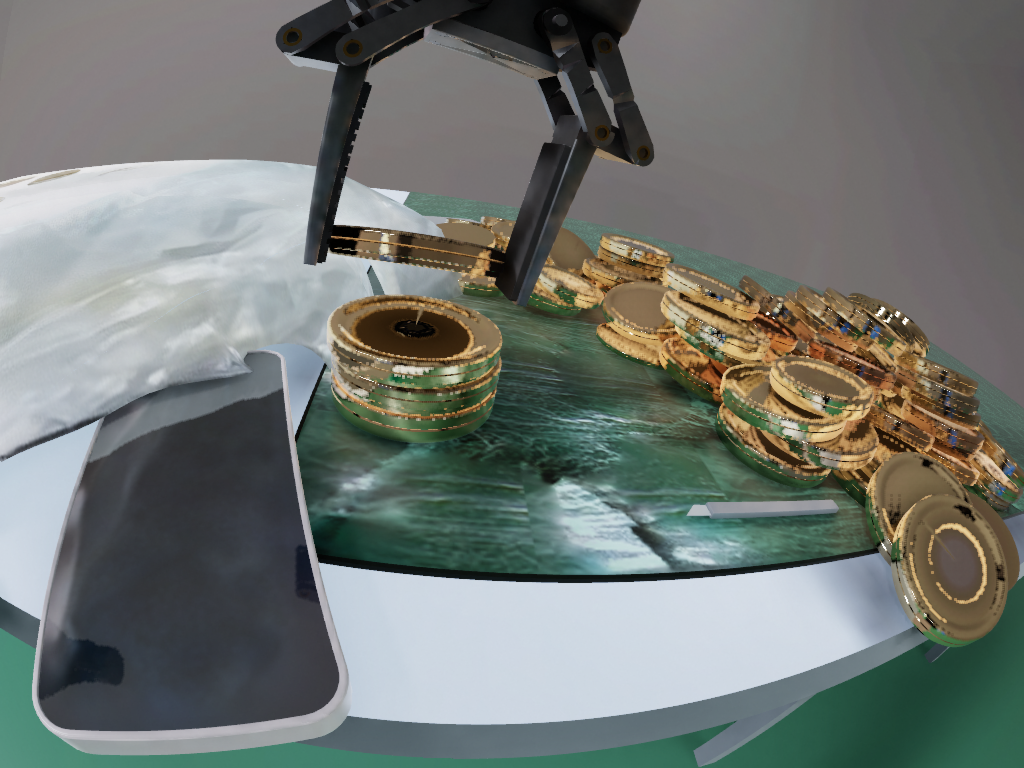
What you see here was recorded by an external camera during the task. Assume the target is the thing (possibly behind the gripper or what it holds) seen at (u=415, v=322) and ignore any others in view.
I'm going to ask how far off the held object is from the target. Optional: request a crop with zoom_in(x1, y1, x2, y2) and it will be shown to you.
zoom_in(260, 140, 570, 450)
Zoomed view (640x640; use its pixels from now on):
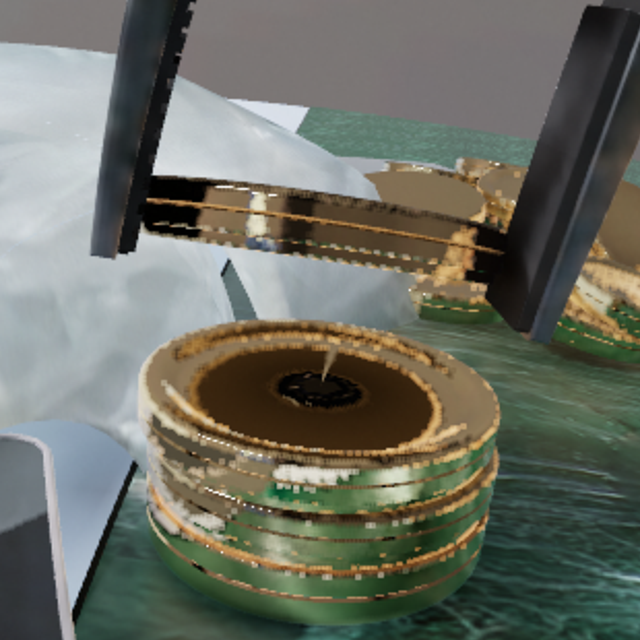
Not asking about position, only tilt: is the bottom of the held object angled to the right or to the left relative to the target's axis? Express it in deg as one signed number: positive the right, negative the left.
-2
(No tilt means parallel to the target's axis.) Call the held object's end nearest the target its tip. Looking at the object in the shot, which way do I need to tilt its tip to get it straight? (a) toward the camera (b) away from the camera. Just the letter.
b
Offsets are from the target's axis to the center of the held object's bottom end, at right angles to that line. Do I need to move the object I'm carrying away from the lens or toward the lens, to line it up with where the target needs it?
I need to move it toward the lens.
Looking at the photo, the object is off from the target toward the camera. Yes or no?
No
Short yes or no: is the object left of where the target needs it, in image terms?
Yes
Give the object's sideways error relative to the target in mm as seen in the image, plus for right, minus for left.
-4.0 mm
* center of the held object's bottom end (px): [315, 255]
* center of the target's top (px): [321, 376]
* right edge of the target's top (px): [499, 396]
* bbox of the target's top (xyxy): [138, 316, 498, 461]
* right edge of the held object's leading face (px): [490, 283]
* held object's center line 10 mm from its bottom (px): [324, 206]
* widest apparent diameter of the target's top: 360 px
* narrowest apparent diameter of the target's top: 140 px
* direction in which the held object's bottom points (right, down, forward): [-0.18, 0.95, 0.24]
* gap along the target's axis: 23.3 mm
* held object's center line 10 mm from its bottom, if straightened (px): [322, 206]
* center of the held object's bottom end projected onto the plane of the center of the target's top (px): [303, 363]
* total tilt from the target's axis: 14 degrees
